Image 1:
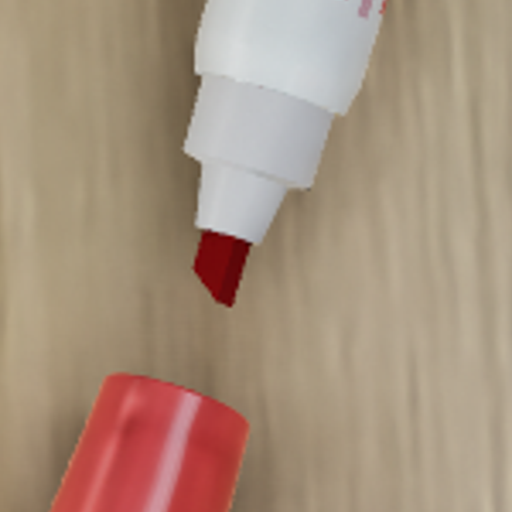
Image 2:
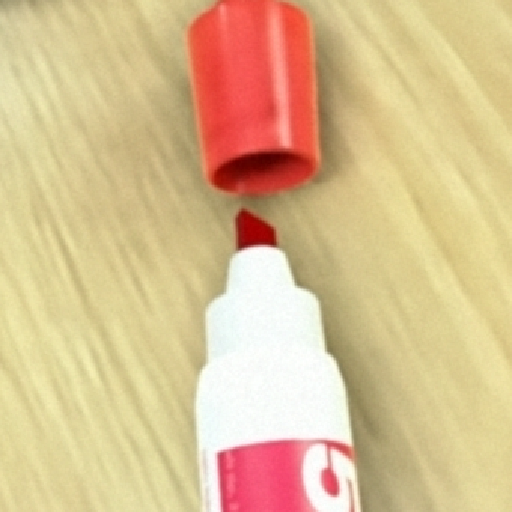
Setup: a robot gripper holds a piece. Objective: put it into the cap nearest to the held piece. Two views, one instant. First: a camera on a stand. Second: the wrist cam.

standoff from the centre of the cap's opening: 8.8 mm
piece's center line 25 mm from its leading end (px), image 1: (288, 51)
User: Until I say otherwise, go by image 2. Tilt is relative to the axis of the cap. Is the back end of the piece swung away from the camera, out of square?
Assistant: No
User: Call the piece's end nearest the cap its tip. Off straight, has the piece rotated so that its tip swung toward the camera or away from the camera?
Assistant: Away from the camera
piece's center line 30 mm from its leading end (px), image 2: (269, 452)
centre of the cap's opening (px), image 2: (262, 173)
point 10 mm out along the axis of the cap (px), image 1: (210, 305)
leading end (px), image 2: (247, 213)
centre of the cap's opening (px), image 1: (178, 401)
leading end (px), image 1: (214, 302)
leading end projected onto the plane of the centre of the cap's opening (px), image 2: (242, 150)
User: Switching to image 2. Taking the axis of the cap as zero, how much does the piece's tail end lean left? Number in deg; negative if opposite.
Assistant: 1
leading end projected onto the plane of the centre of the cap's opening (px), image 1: (186, 387)
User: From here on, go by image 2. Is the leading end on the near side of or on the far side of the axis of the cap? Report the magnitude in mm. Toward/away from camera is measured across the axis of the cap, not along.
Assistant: near side, 7.7 mm
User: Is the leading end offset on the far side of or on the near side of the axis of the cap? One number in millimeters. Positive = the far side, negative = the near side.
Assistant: -7.7
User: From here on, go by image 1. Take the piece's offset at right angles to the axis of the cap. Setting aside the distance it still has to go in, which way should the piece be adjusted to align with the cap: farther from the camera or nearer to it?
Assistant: Farther
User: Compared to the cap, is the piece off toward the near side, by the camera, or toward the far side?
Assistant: Toward the near side, 8.0 mm.
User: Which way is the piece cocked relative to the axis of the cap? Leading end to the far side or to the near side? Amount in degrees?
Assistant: far side, 10°
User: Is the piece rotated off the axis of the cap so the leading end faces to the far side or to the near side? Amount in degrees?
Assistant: far side, 10°
